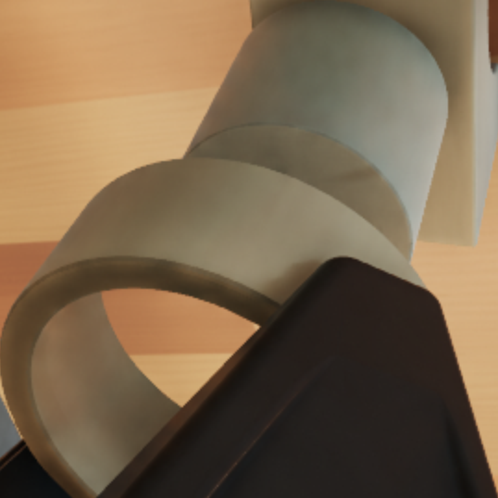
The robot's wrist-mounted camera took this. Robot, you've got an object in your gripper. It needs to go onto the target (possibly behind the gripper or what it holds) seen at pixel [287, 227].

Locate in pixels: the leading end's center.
[250, 324]
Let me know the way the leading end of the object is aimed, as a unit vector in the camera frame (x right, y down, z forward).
[0.39, -0.48, 0.79]
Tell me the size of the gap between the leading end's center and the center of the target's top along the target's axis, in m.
0.022
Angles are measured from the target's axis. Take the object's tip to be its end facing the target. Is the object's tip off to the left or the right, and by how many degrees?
The right, 5°
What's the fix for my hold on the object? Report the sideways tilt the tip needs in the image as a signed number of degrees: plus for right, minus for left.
-5°
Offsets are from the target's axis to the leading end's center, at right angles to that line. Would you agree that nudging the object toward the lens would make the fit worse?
Yes
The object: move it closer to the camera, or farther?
Farther
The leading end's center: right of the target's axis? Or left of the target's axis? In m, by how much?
0.000 m
